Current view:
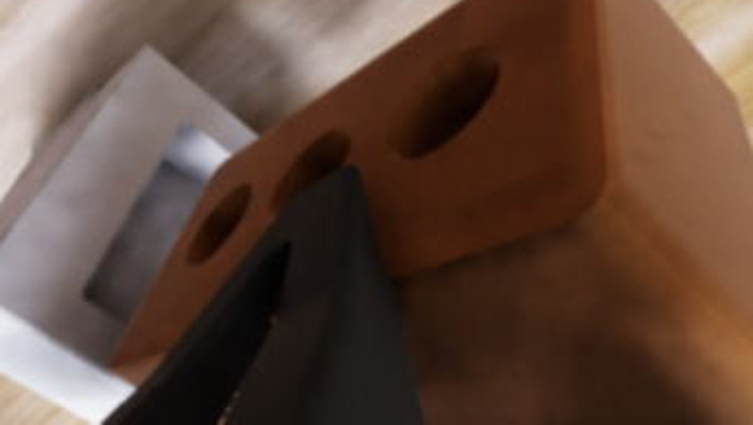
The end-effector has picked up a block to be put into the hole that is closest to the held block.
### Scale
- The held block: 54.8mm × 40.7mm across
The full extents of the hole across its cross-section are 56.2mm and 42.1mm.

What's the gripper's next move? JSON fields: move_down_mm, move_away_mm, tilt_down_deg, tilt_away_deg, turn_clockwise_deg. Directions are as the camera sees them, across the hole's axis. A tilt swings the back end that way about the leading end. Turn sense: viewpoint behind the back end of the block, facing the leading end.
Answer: {"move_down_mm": -16.4, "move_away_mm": 7.5, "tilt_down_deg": 1, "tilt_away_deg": 1, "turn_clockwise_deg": -2}
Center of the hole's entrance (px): (203, 242)
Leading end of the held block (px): (235, 303)
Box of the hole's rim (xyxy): [78, 117, 292, 387]
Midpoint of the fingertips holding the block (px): (414, 259)
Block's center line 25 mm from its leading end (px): (302, 277)
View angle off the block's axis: 35°
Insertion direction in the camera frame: [-0.64, 0.40, 0.66]
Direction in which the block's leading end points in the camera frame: [-0.61, 0.42, 0.67]
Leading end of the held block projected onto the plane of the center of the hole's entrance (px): (201, 314)
